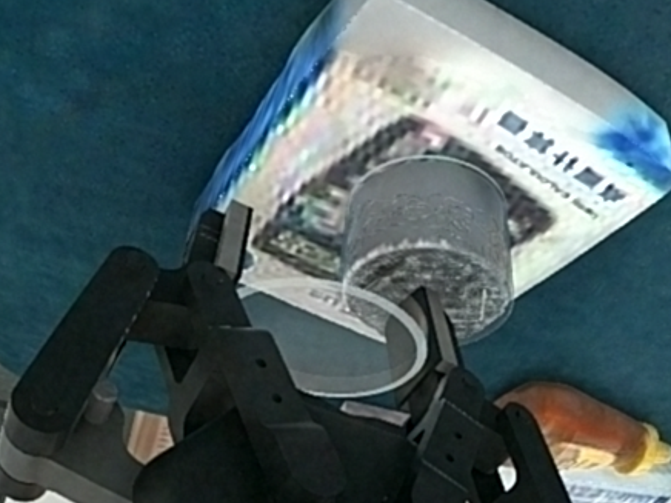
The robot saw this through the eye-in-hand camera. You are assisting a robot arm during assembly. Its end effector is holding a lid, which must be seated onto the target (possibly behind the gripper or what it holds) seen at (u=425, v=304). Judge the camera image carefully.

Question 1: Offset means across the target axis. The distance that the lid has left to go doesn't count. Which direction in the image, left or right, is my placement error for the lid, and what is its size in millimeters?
Left, 30.4 mm
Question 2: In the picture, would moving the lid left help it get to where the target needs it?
No
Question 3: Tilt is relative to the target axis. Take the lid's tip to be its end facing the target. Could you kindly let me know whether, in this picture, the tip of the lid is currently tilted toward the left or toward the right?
The tip is tilted toward the right.
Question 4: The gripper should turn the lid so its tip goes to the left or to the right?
So the tip goes to the left.
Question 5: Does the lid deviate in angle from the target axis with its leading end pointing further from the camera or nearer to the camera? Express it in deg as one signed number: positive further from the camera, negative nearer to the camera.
+0.5
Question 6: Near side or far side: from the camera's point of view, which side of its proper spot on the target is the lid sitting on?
Near side
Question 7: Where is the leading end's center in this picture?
(321, 325)
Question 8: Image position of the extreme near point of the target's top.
(434, 246)
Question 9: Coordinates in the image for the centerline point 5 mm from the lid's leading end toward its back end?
(319, 340)
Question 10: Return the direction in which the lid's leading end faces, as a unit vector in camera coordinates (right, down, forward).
[0.14, -0.76, 0.63]
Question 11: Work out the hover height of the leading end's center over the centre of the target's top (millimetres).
23.5 mm
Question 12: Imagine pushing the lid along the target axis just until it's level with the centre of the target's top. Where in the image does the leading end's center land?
(330, 260)
